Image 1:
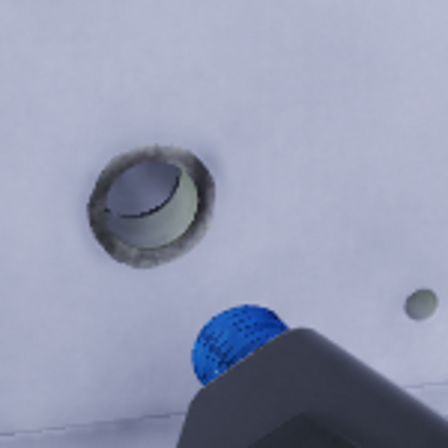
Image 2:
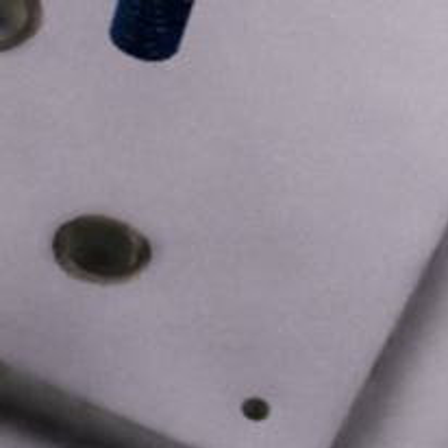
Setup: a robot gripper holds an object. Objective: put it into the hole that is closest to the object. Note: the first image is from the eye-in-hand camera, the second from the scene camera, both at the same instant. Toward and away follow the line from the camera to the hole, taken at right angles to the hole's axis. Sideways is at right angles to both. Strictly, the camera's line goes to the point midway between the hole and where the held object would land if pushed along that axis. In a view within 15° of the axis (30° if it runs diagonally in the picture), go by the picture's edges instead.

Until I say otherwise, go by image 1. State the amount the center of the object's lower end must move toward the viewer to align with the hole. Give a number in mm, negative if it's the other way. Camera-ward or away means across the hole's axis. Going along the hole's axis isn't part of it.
-2
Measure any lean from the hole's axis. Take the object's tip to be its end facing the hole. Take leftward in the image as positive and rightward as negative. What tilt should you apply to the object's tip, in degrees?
-5°
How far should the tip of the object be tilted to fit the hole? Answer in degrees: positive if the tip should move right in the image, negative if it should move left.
+5°
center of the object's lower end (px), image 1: x=239, y=349
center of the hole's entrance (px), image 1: x=152, y=206
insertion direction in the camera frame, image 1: [-0.33, -0.36, 0.87]
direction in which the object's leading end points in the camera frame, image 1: [-0.40, -0.30, 0.87]
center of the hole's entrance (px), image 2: x=101, y=249
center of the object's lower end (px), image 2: x=143, y=39
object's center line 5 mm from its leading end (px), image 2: x=153, y=7
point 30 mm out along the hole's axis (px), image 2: x=132, y=88
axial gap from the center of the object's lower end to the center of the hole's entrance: 37 mm
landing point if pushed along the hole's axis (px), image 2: x=105, y=239
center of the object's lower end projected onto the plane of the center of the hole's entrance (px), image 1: x=147, y=189
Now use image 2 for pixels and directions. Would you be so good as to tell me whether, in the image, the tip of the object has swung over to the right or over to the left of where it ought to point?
It has swung 5° over to the left.
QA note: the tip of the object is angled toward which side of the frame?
Left
